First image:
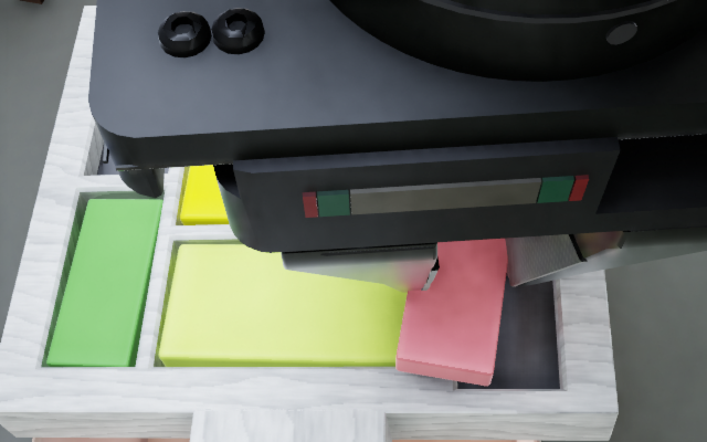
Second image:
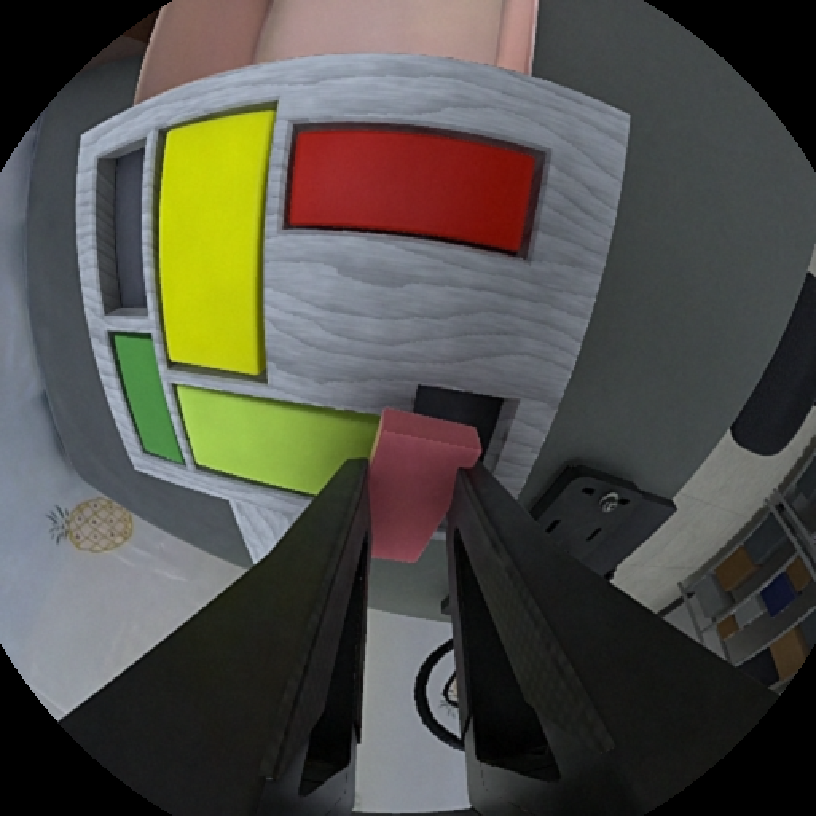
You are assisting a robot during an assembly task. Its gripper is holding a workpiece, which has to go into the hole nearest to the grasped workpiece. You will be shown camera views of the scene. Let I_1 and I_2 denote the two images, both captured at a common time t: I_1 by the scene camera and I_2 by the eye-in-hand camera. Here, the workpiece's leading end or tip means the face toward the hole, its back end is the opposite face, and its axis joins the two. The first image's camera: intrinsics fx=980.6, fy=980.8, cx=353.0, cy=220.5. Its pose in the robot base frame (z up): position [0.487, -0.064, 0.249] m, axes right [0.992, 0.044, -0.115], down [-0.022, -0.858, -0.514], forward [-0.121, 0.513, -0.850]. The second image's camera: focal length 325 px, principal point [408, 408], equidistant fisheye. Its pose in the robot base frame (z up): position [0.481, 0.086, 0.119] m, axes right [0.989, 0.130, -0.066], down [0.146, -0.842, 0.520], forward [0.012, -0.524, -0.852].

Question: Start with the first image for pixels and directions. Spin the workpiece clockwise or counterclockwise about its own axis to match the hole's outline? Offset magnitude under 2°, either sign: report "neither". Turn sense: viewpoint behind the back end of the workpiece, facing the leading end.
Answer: Counterclockwise
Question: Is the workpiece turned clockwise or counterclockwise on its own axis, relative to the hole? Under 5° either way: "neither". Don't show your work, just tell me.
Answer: Clockwise
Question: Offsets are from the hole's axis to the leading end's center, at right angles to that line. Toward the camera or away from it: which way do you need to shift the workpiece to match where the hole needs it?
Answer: Away
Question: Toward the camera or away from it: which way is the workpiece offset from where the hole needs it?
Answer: Toward
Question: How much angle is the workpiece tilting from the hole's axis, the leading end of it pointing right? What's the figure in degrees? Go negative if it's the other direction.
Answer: -5.2
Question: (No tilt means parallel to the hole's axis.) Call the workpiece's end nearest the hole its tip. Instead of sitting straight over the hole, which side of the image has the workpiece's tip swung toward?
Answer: Left
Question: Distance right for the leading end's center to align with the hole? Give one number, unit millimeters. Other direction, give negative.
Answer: 10.2
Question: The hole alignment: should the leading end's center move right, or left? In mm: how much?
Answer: 10.2 mm right
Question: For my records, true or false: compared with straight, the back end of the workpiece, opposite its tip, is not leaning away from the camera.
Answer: True
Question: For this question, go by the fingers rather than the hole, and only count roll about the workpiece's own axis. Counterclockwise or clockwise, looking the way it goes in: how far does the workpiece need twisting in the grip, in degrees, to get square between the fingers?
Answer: counterclockwise, 14.1 degrees
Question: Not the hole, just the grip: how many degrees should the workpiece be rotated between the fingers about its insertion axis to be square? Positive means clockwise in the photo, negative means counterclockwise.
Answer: -14.1°
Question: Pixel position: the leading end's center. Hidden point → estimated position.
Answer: [456, 283]
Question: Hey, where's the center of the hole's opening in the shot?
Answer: [505, 287]
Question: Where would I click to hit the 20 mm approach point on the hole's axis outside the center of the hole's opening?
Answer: [507, 240]
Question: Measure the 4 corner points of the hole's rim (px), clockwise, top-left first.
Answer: [452, 197], [551, 194], [565, 389], [454, 389]
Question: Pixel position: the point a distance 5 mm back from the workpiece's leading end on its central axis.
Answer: [458, 272]
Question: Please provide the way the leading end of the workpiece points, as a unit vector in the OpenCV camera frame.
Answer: [0.03, 0.48, 0.87]
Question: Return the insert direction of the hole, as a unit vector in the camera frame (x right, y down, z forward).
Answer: [0.11, 0.51, 0.85]
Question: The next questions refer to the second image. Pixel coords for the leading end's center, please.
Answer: [402, 488]
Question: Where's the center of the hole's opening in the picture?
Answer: [446, 473]
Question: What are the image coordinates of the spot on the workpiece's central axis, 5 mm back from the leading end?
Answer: [402, 504]
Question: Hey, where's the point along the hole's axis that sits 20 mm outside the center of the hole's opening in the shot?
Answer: [448, 540]
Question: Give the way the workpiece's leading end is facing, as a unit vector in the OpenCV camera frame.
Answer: [-0.02, -0.56, 0.83]
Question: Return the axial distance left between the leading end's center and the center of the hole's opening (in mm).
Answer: 5.3
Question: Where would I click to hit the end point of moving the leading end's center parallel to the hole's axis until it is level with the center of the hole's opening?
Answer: [404, 473]
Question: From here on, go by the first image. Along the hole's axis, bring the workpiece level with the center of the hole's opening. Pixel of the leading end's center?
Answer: [457, 294]
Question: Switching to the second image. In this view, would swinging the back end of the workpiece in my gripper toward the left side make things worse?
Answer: No
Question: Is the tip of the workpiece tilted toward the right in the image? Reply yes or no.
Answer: no
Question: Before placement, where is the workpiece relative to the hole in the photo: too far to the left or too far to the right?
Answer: It's too far to the left.
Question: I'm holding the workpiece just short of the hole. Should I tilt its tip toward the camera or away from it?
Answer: Away from the camera.
